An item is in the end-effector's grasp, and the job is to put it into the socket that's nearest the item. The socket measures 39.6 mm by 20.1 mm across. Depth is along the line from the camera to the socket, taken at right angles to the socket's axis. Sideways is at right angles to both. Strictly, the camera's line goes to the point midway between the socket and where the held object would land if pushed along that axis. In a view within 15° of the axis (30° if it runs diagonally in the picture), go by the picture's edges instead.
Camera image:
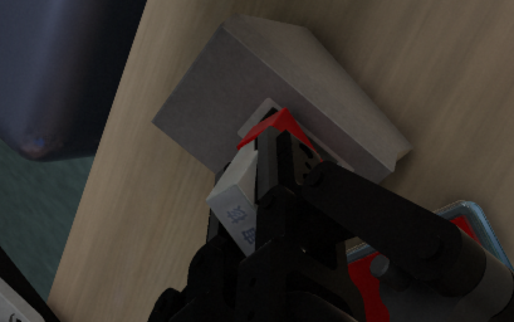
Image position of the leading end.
(293, 153)
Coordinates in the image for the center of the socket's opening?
(294, 151)
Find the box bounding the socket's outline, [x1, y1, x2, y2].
[246, 106, 344, 193]
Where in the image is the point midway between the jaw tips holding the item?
(263, 174)
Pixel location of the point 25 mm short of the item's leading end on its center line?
(280, 179)
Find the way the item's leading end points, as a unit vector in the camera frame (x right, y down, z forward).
[0.22, -0.37, 0.90]
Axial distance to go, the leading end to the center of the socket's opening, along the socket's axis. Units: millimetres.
5.1 mm
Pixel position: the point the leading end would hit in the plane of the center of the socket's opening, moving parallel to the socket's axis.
(297, 148)
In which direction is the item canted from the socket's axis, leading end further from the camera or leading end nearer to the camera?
Further
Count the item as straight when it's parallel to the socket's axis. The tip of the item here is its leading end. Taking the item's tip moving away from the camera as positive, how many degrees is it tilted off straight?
8°
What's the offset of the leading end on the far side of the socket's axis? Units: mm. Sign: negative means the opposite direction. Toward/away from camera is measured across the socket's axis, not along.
-2.0
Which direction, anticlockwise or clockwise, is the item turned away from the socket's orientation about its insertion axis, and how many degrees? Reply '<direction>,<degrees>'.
clockwise,16
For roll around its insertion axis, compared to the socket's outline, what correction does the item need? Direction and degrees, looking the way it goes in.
Counterclockwise 16°
